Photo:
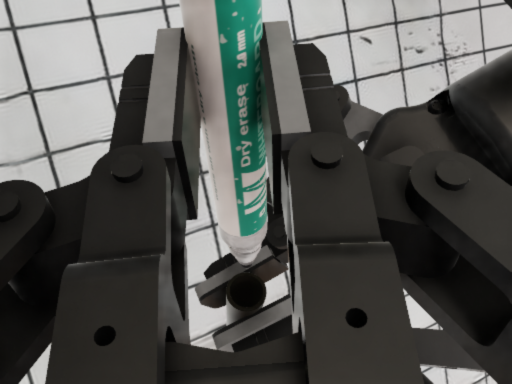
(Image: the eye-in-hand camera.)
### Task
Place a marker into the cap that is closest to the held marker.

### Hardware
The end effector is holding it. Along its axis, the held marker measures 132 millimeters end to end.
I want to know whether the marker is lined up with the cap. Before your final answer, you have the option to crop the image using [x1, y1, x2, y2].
[180, 220, 300, 340]
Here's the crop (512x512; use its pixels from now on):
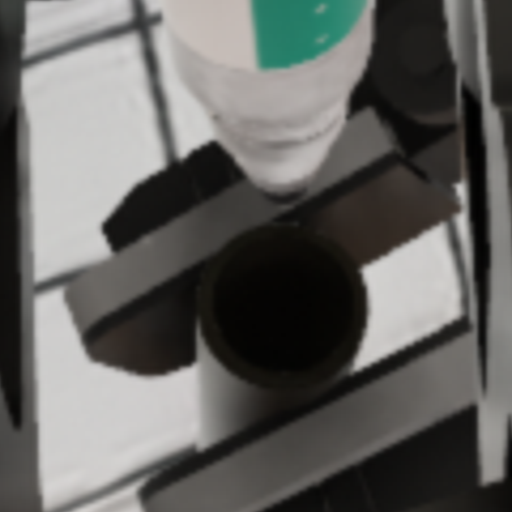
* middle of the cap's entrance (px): [283, 302]
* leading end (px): [286, 200]
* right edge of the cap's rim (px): [353, 313]
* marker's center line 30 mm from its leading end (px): [268, 25]
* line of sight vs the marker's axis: 26 deg
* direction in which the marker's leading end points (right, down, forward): [0.03, 0.56, 0.83]
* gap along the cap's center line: 14 mm
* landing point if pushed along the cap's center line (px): [278, 258]
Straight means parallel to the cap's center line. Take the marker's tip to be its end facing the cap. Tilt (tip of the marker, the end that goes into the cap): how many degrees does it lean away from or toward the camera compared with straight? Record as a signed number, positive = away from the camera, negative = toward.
-3°
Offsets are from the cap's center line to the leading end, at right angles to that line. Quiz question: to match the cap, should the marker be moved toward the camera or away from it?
Toward it
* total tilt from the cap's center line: 7 deg
